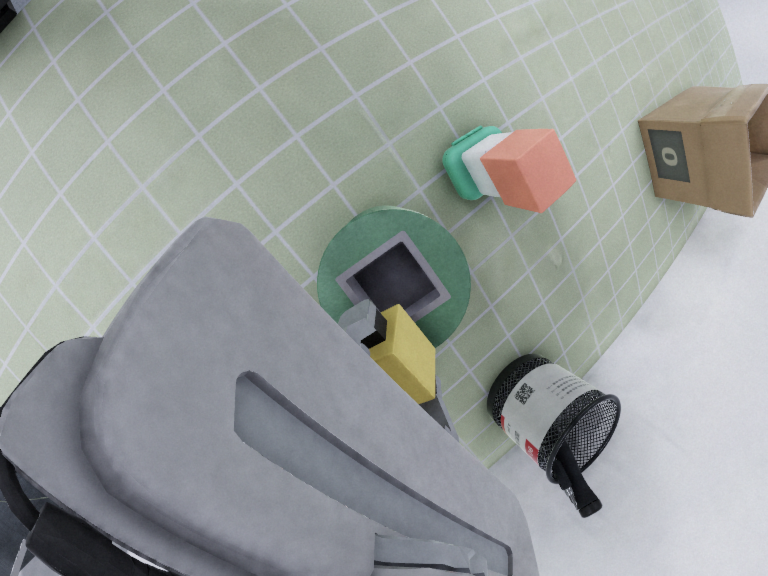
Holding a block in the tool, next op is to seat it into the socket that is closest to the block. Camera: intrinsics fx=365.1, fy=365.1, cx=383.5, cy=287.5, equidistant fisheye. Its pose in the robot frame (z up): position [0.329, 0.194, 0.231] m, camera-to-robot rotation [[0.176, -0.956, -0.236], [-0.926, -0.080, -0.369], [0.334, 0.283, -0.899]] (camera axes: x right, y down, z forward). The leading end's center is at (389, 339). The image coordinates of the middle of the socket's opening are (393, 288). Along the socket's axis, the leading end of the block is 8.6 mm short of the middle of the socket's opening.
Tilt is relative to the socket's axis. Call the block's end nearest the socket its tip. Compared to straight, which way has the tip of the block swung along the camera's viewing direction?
Toward the camera

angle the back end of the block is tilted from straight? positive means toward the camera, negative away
-21°

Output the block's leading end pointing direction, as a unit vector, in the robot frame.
[0.36, -0.38, -0.85]

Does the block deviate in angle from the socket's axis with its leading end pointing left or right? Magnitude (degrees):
1° right

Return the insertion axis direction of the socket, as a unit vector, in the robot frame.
[0.00, -0.40, -0.92]

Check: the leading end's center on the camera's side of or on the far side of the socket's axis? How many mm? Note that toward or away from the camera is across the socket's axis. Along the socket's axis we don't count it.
24.6 mm to the far side

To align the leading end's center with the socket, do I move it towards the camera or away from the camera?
towards

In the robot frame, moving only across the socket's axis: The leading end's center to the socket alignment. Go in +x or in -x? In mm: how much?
24.5 mm +x
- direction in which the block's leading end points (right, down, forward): [0.13, -0.56, 0.82]
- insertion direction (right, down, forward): [0.06, -0.23, 0.97]
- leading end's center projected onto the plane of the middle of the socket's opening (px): (390, 333)
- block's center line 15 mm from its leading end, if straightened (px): (387, 350)
